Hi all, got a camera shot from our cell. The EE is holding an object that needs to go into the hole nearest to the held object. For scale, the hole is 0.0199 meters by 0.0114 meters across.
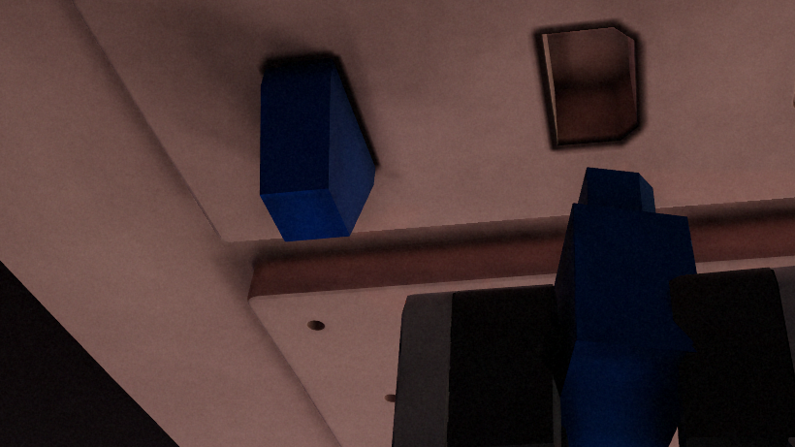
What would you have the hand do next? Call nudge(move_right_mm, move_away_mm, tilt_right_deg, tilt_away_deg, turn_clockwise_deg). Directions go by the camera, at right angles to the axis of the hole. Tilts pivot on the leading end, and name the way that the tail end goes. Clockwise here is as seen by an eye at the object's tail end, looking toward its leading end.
nudge(-0.4, 0.0, 1, 5, -15)
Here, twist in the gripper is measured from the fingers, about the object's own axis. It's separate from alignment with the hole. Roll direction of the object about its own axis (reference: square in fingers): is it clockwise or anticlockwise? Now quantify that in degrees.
15 deg clockwise
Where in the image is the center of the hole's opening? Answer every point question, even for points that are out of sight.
(592, 90)
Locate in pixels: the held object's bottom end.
(607, 223)
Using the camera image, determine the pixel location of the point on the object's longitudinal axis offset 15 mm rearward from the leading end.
(612, 325)
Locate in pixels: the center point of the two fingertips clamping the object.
(612, 295)
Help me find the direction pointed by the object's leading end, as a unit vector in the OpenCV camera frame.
[0.06, -0.73, 0.69]
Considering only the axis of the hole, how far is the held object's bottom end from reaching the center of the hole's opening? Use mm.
22.9 mm
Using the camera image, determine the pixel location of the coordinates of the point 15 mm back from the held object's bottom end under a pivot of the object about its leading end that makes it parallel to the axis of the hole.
(616, 332)
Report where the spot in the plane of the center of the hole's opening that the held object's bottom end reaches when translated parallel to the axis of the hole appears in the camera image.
(596, 89)
